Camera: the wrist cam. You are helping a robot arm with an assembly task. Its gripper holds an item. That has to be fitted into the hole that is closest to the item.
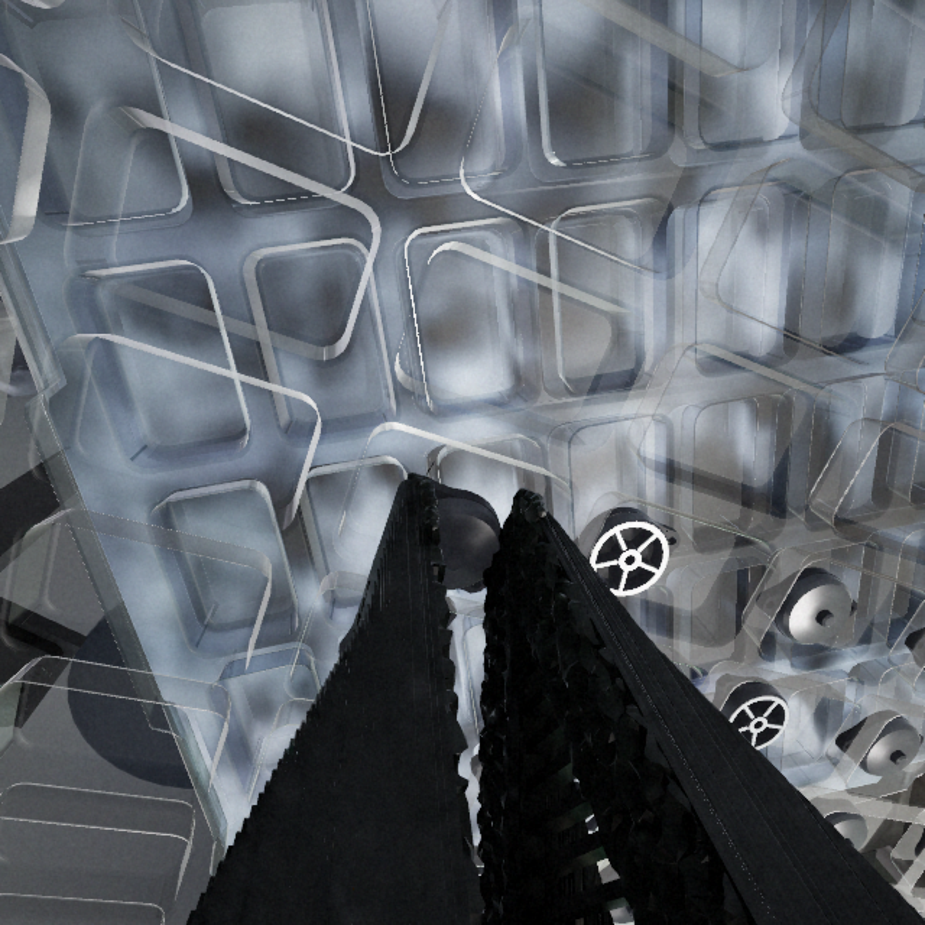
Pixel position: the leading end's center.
x=447, y=533
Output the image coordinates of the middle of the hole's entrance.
x=459, y=519
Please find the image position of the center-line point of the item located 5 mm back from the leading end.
x=451, y=550
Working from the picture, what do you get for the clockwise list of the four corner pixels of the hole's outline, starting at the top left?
x=373, y=421, x=583, y=486, x=531, y=602, x=329, y=553
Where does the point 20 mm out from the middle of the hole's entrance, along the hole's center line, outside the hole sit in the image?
x=480, y=572
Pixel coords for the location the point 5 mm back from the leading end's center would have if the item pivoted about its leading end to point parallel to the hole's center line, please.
x=452, y=545
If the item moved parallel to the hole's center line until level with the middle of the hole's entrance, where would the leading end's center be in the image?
x=444, y=522
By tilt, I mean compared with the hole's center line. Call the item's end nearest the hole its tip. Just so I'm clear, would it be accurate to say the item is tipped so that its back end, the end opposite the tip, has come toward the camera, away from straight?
No
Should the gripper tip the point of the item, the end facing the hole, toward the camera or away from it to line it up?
Away from it
